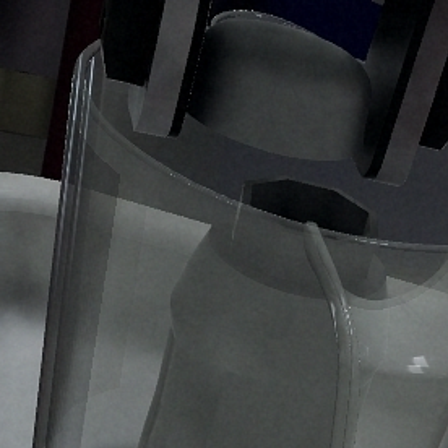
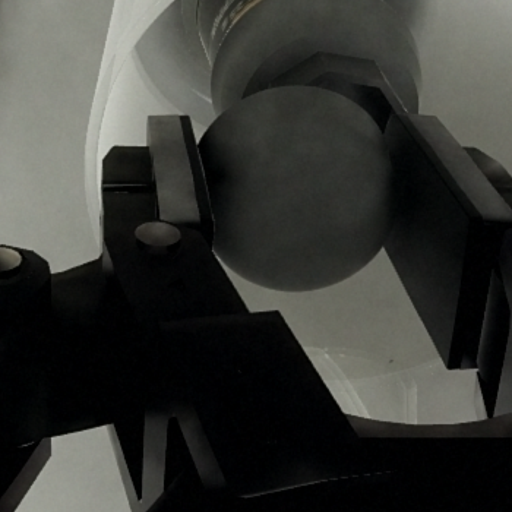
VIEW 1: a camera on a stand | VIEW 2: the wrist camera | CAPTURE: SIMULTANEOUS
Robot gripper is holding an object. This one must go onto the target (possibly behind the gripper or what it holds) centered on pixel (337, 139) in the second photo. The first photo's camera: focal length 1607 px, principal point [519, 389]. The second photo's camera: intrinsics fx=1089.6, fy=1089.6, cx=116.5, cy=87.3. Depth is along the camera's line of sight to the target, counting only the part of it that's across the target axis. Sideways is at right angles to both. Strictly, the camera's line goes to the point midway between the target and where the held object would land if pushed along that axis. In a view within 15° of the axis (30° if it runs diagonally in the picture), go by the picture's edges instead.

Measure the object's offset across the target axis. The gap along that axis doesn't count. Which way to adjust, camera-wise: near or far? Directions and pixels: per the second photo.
Far.

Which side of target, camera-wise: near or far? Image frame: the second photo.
Near.

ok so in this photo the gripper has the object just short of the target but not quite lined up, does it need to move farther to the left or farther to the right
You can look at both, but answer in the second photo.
farther to the right

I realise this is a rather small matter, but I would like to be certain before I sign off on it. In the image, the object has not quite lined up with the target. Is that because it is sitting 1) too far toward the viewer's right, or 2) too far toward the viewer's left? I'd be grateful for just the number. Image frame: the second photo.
2

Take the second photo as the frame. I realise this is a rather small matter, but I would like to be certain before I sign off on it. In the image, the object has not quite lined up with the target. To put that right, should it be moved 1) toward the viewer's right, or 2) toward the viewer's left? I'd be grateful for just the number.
1

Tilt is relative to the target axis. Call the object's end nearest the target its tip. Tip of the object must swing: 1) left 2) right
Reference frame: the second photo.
2
